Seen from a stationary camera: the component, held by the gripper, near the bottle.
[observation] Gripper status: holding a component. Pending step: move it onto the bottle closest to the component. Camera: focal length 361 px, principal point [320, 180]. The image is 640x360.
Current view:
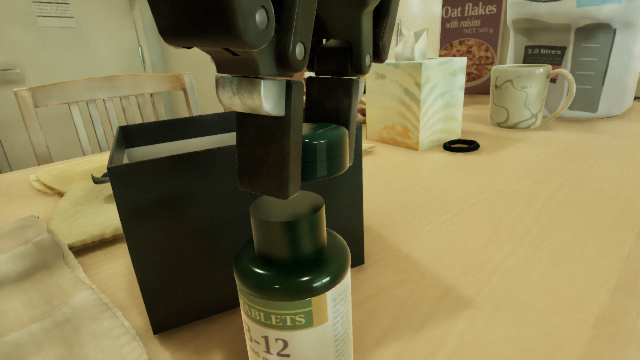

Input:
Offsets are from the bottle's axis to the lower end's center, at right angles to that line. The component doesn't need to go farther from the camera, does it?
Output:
Yes, it does.
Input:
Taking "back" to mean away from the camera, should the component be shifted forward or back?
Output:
back
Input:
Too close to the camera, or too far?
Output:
Too close.
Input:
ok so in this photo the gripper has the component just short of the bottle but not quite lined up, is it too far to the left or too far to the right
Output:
too far to the right
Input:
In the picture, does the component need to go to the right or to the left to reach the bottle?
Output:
It needs to go to the left.
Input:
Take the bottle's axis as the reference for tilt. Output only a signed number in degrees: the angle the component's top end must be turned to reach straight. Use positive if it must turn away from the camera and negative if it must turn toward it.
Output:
-5
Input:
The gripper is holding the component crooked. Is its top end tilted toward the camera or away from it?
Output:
away
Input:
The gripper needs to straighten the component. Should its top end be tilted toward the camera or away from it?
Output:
toward
